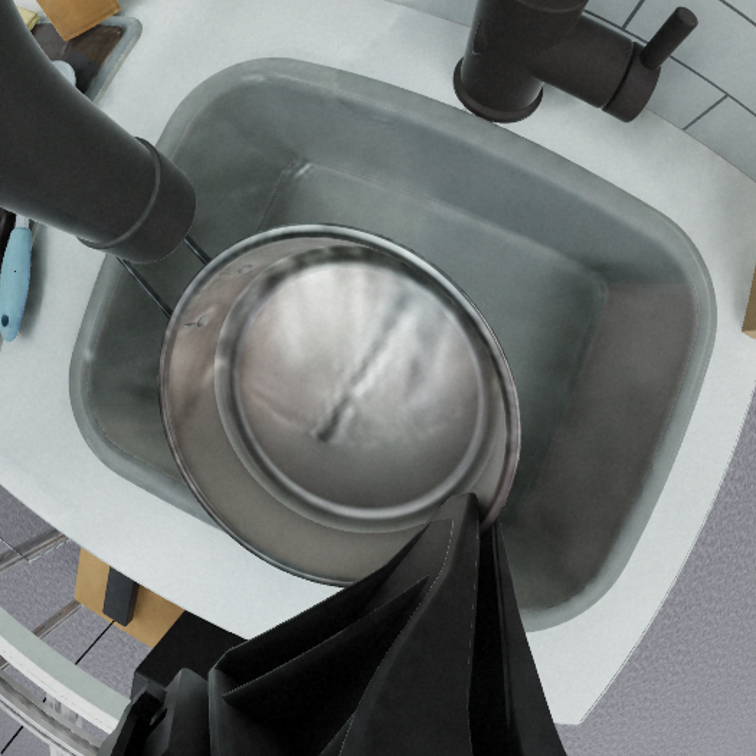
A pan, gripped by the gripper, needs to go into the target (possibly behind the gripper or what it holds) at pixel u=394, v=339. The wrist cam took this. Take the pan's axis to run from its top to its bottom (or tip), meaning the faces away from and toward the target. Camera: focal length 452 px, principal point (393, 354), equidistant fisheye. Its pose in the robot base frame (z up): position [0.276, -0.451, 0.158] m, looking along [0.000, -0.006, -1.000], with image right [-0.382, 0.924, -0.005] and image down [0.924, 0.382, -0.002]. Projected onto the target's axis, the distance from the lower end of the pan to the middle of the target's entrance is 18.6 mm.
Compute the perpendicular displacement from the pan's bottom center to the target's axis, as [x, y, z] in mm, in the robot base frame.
[-21.4, 5.7, 0.0]

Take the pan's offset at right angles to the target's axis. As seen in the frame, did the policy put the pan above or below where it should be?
Below
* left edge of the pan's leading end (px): (229, 385)
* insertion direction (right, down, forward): [0.01, 0.00, 1.00]

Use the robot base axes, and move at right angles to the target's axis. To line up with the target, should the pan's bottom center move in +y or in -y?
+y

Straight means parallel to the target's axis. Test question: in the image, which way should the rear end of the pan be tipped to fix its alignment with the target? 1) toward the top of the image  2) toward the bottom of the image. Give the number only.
1

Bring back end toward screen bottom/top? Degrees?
Toward screen top, 13°
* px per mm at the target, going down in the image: 3.0
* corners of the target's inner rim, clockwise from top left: (222, 60), (718, 263), (570, 630), (69, 421)

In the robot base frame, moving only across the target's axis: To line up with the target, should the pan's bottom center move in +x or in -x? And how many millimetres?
21.4 mm -x

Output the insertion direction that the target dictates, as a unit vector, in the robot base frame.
[0.00, 0.00, -1.00]
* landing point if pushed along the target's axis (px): (355, 391)
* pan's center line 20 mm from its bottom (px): (324, 419)
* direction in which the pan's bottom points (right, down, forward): [0.24, -0.22, 0.95]

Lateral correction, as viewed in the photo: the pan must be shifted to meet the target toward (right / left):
Right

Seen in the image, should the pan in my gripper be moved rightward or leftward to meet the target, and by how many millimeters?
Rightward, 13.5 mm
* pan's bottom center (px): (349, 396)
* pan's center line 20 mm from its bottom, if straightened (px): (341, 403)

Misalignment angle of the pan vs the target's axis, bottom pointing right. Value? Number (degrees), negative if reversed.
13

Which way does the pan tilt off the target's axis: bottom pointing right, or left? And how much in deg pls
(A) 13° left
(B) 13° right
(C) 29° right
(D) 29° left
B

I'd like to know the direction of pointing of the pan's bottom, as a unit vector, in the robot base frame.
[-0.29, 0.13, -0.95]
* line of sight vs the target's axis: 2°
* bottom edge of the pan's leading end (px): (360, 517)
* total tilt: 19°
